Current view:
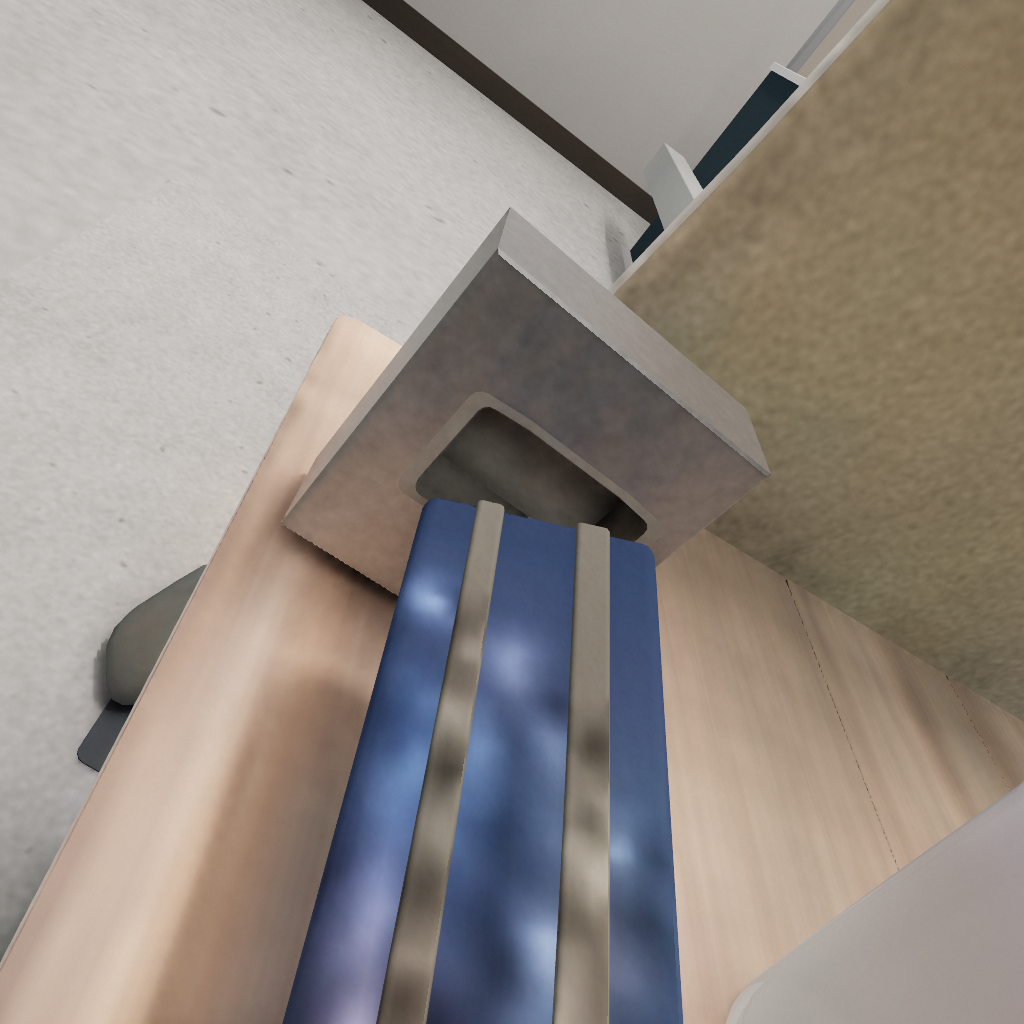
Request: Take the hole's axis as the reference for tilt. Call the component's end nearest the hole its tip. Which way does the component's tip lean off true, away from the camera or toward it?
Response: Toward
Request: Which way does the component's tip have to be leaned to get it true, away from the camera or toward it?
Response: Away
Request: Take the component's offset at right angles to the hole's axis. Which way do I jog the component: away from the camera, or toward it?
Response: away
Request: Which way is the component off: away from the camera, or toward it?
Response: toward
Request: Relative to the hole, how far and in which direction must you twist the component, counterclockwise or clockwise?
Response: Twist it 25.7° clockwise.
